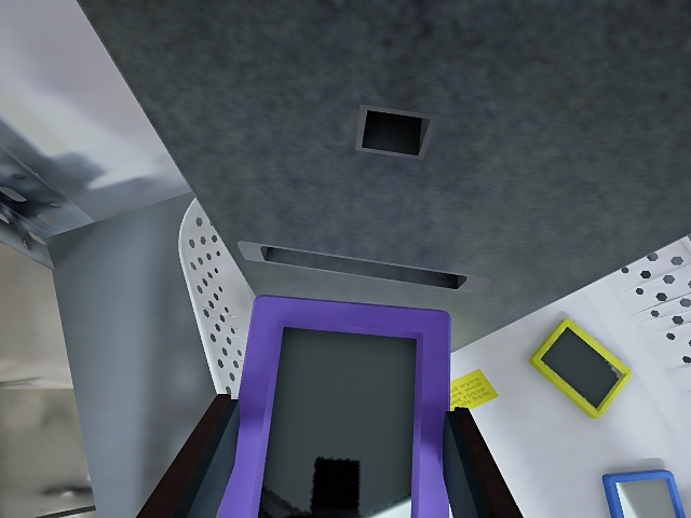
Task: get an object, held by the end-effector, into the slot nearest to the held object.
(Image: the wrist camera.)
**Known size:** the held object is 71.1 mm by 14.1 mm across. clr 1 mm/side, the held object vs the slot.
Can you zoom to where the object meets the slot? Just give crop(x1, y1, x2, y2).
crop(160, 108, 570, 518)
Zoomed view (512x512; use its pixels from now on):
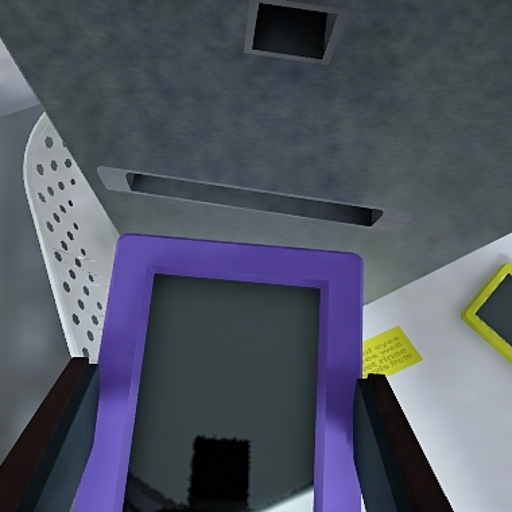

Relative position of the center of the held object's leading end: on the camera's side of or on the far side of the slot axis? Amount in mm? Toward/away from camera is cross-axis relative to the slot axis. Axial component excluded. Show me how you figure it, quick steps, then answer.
Leading end at [240, 245], slot at [252, 200]
Gap along the axis ≈ 11.6 mm
Pushed straight in, it lands at [245, 208]
Its miss has a component of 9.1 px away from the camera
Scale that way ≈ 1.07 px/mm
Offset = 9.1 / 1.07 = 8.5 mm
Answer: far side, 8.5 mm

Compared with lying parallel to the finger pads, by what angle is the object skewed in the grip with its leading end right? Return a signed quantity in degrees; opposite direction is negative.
2

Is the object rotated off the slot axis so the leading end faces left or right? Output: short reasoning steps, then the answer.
Leading end at [240, 245]
50 mm back along its center line: [224, 429]
If it were straight, that would be at [214, 428]
The difference has a component of 10.5 px right
At about 3.78 px/mm, that's 10.5 / 3.78 = 2.8 mm
Its rear end leans asin(2.8 / 50) = 3° that way, so its leading end points left
Answer: left

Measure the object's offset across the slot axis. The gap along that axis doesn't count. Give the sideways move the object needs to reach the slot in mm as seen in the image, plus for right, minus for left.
+1.8 mm

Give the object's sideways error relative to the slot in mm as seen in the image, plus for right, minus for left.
-1.8 mm
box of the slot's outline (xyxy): [123, 171, 387, 226]
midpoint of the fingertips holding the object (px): [226, 384]
